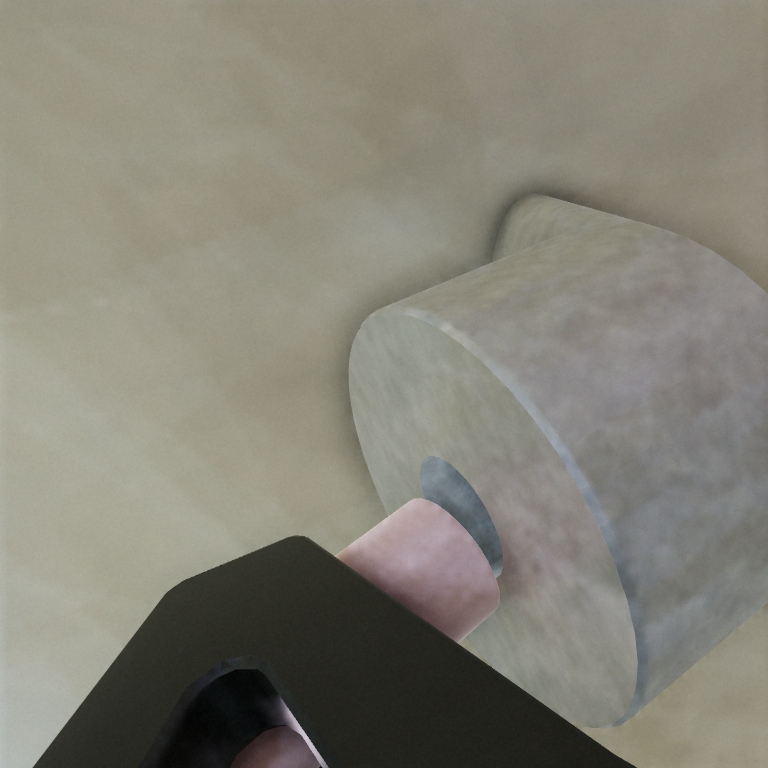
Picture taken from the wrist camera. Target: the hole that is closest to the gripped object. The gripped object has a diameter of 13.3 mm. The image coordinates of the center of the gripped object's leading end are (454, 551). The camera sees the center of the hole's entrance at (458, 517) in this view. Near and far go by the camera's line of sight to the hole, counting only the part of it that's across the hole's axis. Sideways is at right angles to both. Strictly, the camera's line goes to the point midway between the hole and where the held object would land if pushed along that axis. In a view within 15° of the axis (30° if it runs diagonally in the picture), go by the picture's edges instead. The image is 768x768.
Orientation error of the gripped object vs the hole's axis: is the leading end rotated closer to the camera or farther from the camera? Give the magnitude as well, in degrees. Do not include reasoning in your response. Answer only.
0°
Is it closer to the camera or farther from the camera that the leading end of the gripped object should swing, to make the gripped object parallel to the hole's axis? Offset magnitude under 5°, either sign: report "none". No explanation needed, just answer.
none
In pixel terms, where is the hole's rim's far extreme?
(439, 529)
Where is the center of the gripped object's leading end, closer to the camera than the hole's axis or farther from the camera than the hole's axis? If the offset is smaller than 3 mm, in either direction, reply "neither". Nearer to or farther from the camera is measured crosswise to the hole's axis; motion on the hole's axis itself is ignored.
neither
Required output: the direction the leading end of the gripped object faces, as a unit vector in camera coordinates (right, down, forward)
[0.78, -0.48, 0.40]
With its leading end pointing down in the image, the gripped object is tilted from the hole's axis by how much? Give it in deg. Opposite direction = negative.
-7
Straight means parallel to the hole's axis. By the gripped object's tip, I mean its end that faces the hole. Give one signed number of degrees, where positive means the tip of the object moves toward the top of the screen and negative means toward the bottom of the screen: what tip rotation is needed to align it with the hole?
-7
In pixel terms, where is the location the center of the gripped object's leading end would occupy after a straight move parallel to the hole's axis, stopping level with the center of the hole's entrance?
(473, 539)
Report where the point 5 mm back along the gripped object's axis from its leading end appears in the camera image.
(416, 582)
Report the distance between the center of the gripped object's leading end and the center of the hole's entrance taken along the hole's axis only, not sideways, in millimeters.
2
